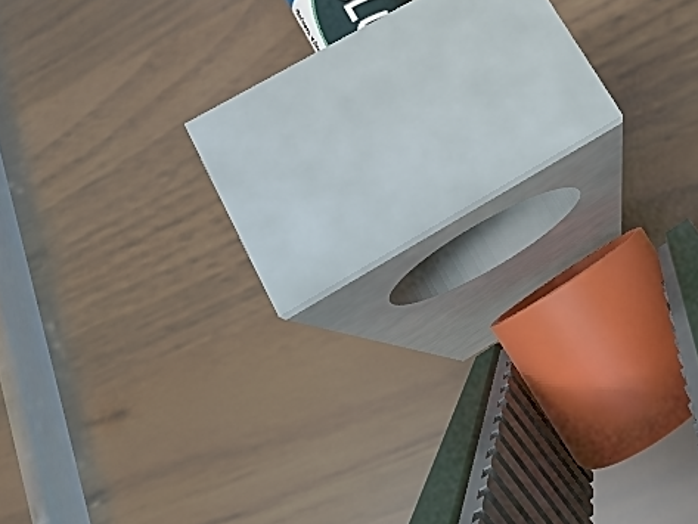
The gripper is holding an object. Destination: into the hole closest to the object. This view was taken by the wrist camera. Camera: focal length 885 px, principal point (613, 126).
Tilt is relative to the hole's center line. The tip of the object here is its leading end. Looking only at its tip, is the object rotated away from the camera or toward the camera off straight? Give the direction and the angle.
Toward the camera, 12°
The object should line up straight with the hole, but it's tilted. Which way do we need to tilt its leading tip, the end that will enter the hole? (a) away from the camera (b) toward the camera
a
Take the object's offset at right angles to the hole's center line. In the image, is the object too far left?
No
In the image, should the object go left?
Yes
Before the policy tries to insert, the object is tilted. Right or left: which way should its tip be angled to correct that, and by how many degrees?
Right, 2 degrees
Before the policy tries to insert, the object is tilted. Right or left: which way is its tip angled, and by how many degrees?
Left, 2 degrees
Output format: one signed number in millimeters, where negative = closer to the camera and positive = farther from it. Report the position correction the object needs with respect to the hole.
-21
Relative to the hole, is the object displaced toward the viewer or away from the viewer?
Away from the viewer
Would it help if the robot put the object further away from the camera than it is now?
No
